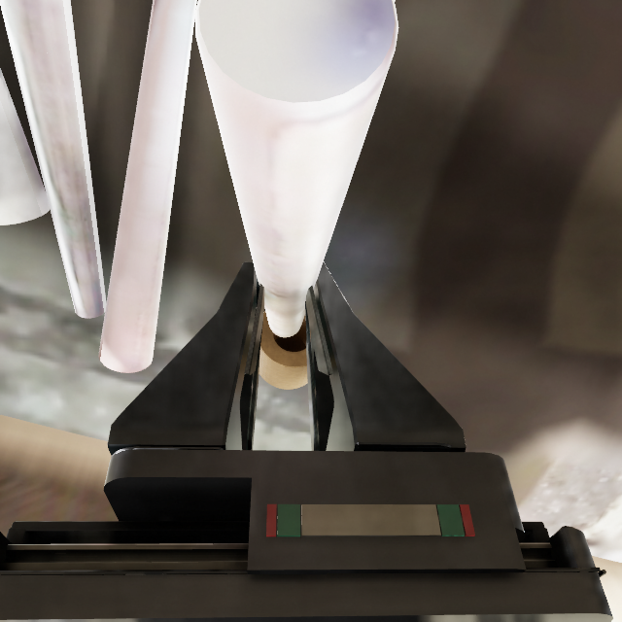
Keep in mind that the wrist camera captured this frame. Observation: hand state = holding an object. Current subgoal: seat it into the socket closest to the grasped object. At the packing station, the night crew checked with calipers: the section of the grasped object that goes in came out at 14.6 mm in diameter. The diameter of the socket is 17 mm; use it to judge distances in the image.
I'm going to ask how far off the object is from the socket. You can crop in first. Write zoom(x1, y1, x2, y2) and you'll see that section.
zoom(200, 190, 370, 360)
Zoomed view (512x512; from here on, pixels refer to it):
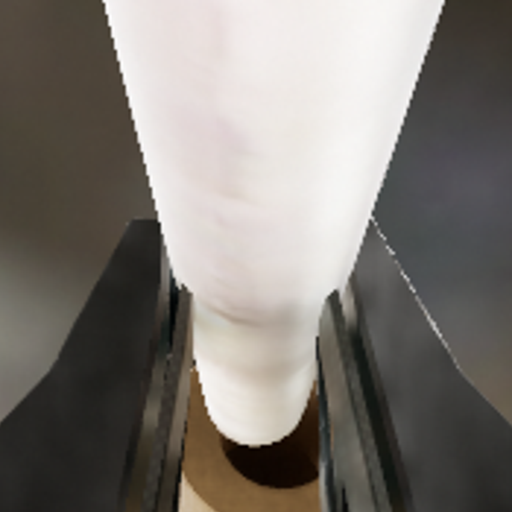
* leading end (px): (256, 398)
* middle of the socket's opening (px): (280, 430)
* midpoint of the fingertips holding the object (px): (259, 281)
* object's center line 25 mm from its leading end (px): (258, 352)
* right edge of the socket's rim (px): (342, 443)
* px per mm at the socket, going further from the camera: 6.8
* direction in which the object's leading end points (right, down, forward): [-0.05, 0.23, 0.97]
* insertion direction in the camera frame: [-0.12, 0.41, 0.91]
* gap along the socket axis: 6.6 mm
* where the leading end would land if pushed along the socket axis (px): (252, 416)
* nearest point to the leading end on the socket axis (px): (285, 411)

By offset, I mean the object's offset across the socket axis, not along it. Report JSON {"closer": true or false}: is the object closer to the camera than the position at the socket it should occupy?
{"closer": false}

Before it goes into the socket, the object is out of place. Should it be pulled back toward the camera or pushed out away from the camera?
Pulled back

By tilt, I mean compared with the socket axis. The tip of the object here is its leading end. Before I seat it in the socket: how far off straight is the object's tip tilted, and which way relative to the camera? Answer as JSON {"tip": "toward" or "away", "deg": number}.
{"tip": "away", "deg": 11.1}

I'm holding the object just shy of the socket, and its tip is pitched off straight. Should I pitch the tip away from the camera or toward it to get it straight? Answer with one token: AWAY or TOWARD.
TOWARD
